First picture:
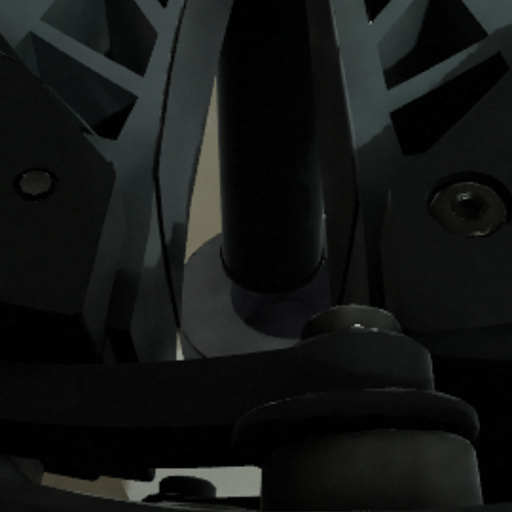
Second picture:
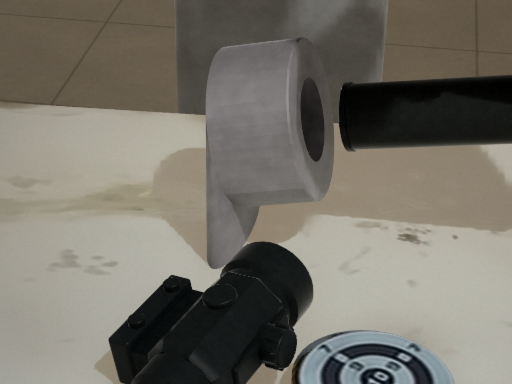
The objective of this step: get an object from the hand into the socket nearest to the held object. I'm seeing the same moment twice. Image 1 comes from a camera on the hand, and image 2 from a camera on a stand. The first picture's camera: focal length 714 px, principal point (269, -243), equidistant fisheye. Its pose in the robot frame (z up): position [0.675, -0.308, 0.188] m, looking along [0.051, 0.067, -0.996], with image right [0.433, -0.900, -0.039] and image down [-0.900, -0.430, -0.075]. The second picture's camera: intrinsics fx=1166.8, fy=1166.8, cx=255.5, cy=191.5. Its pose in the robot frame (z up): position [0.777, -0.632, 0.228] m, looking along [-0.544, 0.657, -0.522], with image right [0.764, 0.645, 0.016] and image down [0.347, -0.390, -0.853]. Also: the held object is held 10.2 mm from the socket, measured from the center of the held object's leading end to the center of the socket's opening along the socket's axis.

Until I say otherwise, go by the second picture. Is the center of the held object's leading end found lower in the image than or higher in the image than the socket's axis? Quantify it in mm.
0 mm
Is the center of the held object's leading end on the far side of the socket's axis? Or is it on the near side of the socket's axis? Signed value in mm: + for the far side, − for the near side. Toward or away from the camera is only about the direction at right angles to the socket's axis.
5
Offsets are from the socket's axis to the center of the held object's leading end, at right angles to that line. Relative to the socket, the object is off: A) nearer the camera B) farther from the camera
B
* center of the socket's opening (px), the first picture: (291, 292)
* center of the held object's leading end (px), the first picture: (271, 258)
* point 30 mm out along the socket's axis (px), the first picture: (291, 209)
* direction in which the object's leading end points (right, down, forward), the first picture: [-0.01, 0.99, 0.13]
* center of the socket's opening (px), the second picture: (312, 119)
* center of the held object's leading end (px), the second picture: (346, 117)
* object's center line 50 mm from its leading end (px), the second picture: (499, 109)
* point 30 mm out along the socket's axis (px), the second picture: (402, 110)
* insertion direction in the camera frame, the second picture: [-0.94, 0.07, 0.32]
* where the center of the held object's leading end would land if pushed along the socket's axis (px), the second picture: (317, 120)
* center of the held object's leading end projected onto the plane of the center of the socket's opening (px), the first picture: (272, 284)
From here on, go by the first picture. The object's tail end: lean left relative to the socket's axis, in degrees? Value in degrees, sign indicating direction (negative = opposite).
-1
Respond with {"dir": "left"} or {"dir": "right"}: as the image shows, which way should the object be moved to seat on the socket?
{"dir": "right"}
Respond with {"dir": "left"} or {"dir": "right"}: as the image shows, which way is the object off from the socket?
{"dir": "left"}
